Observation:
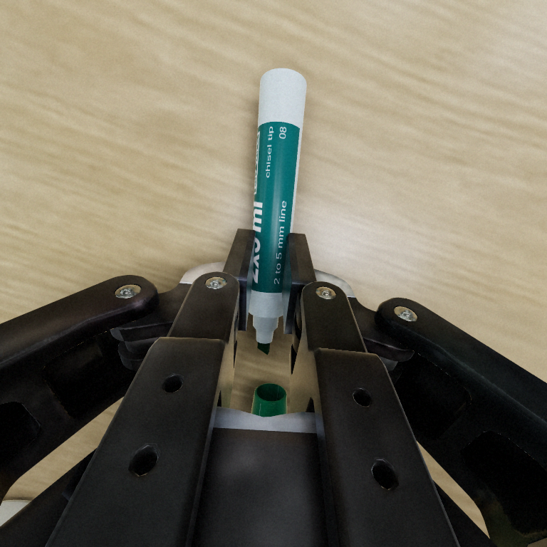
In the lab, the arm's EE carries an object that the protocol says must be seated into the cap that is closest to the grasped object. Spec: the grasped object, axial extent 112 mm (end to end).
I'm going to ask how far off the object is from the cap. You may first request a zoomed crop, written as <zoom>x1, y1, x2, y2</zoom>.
<zoom>180, 270, 330, 420</zoom>
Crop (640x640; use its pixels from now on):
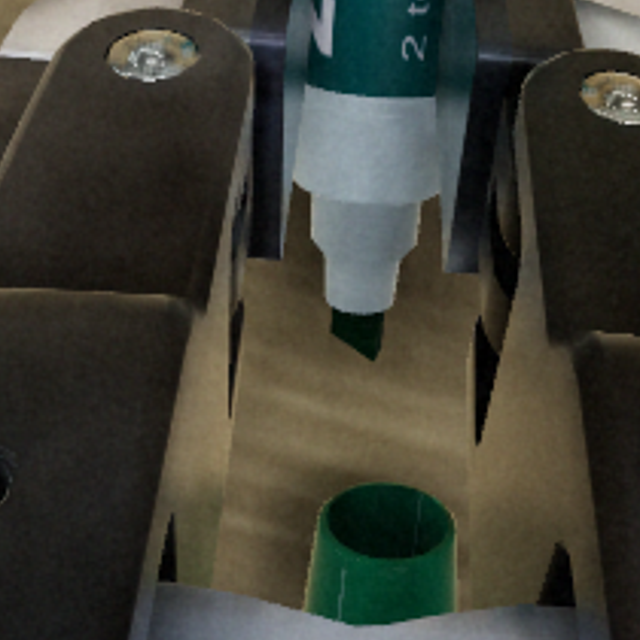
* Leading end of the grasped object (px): [364, 353]
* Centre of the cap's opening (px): [387, 519]
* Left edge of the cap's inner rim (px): [326, 515]
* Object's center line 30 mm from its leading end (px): [385, 81]
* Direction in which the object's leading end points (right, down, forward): [-0.08, 0.99, 0.15]
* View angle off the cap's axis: 57 degrees
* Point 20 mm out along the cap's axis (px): [399, 351]
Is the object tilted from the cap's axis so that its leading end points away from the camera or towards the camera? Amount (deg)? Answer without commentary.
Away, 1 degree
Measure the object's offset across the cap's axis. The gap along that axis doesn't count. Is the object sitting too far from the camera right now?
No
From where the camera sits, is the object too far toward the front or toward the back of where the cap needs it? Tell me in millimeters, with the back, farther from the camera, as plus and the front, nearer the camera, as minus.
-2.4 mm
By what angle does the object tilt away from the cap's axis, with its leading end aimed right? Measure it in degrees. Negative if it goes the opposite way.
0
